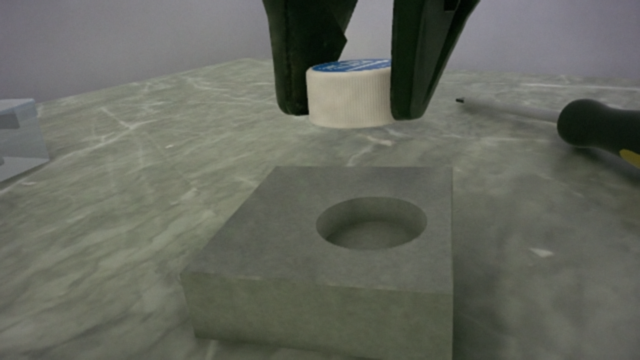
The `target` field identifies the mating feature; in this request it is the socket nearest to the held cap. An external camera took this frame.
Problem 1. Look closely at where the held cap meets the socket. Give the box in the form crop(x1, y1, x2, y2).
crop(240, 30, 530, 320)
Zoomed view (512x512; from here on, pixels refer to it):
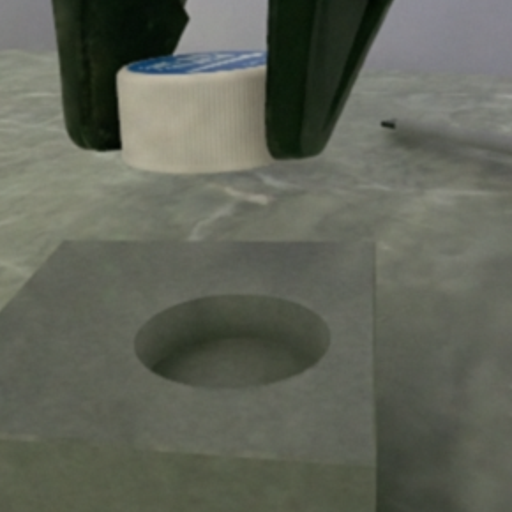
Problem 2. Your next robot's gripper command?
Swing the held cap's back end 2° nearer to the camera, pivoting on its lower end. Move the held cap 1.4 mm to the right and 17.8 mm nearer to the camera. Then guide it straight in.
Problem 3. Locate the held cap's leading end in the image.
(210, 151)
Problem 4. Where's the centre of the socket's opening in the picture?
(230, 336)
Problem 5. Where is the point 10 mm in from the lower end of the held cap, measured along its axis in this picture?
(207, 91)
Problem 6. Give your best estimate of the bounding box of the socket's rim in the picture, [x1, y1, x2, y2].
[133, 294, 330, 388]
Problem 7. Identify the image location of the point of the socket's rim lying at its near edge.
(234, 388)
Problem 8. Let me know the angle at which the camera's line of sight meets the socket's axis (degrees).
62
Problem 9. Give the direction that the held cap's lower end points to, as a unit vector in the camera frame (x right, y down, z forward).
[0.08, 0.93, 0.35]
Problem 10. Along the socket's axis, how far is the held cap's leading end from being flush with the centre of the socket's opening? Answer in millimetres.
25.8 mm
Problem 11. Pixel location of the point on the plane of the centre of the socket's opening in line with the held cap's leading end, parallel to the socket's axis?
(219, 289)
